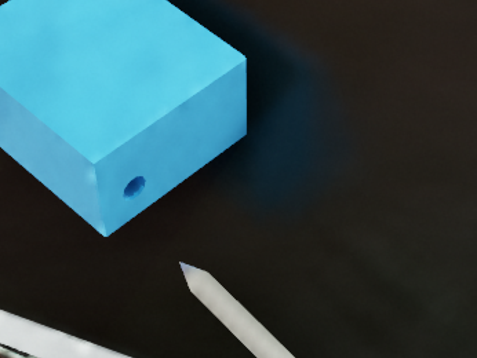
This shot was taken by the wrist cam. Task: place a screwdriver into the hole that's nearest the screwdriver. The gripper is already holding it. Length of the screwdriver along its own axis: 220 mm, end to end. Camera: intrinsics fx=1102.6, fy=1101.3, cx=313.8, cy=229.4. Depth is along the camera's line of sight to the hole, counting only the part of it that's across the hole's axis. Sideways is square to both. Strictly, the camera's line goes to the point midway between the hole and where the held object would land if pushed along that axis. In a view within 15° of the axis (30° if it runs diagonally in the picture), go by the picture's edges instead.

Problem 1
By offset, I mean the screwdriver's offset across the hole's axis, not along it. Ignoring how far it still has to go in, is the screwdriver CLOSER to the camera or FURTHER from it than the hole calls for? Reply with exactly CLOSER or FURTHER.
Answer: CLOSER

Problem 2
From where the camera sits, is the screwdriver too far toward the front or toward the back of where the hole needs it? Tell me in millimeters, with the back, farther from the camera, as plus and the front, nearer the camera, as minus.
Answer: -4.7 mm

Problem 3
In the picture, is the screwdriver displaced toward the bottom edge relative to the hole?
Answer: Yes

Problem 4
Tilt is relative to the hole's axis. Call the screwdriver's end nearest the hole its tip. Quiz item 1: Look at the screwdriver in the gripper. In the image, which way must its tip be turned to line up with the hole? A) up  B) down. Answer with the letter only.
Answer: B
